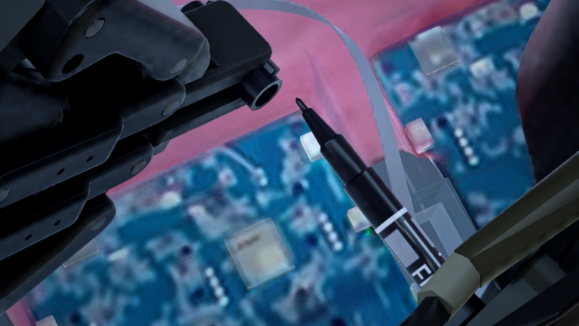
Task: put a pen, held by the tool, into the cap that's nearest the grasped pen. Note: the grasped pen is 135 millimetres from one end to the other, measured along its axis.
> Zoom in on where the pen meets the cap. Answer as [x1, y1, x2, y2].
[220, 0, 380, 160]
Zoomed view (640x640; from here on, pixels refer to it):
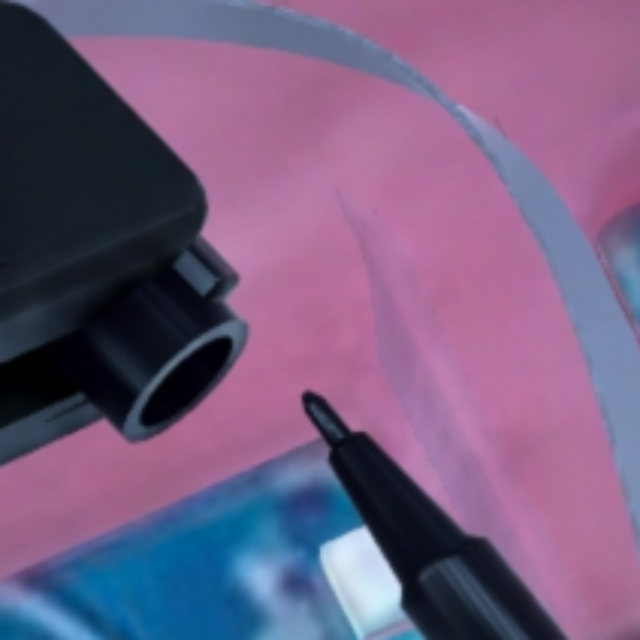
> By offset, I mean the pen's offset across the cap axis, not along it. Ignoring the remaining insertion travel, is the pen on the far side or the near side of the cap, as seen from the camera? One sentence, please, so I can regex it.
It is on the far side.
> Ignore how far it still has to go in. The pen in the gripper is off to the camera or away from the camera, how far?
Away from the camera, 7 mm.
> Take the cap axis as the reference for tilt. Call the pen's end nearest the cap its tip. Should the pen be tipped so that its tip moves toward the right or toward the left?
Its tip should move toward the left.
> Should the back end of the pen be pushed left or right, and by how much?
Right, 5.7°
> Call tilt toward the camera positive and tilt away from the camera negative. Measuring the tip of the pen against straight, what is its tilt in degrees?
+10.1°
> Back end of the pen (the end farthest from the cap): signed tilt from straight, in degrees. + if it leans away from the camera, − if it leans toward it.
10.1°
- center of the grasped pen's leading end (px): (304, 392)
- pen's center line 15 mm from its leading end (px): (443, 572)
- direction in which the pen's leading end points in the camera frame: [-0.61, -0.79, 0.10]
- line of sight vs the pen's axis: 82.7°
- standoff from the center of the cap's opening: 4 mm
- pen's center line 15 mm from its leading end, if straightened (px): (456, 552)
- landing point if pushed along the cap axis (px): (263, 349)
